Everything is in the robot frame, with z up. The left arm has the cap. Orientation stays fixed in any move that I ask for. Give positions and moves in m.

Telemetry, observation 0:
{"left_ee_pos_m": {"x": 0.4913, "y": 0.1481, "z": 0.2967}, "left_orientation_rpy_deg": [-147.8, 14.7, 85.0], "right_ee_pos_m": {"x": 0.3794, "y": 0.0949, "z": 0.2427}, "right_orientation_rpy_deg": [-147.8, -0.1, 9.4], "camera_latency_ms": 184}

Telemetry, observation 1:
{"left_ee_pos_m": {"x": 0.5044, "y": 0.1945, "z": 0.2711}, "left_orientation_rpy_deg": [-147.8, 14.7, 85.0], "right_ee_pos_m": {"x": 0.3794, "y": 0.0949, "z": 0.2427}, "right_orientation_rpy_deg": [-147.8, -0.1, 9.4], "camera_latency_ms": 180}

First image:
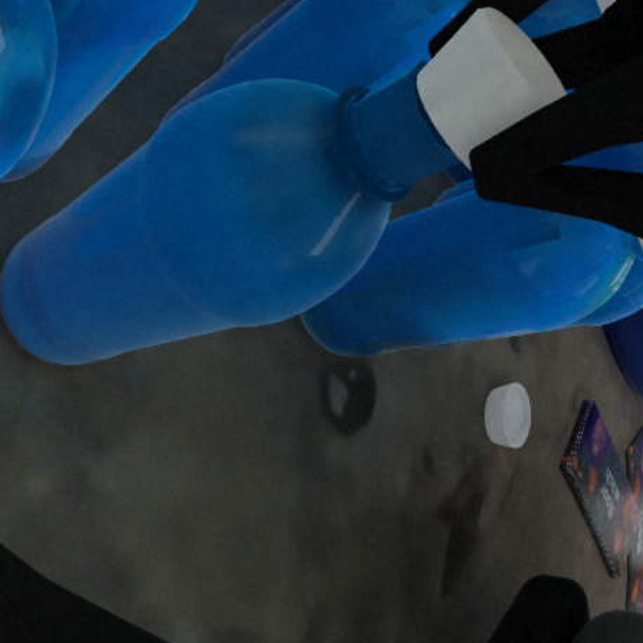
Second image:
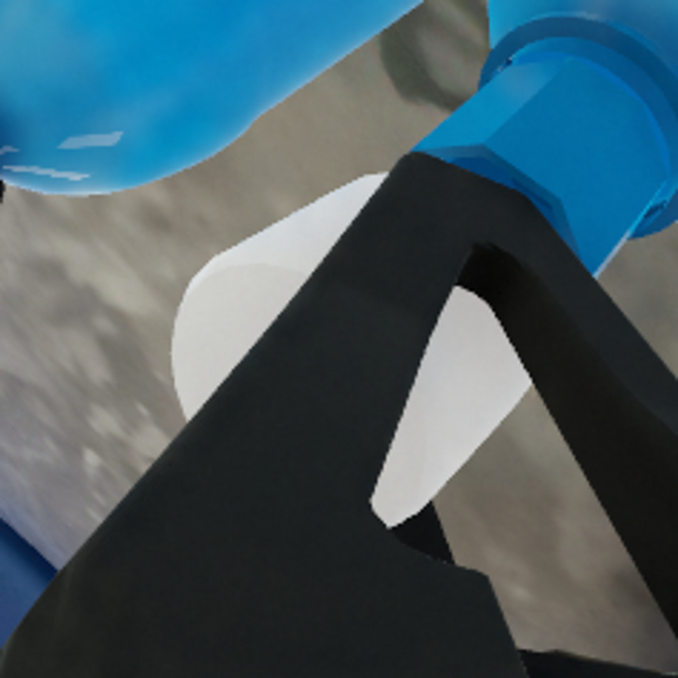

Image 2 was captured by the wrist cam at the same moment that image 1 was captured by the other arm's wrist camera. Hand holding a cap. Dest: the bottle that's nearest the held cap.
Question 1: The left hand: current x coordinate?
0.5044 m
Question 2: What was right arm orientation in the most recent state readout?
[-147.8, -0.1, 9.4]
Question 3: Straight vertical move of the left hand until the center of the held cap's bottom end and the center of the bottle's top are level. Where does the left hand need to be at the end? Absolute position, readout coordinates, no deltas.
{"x": 0.5044, "y": 0.1945, "z": 0.2641}
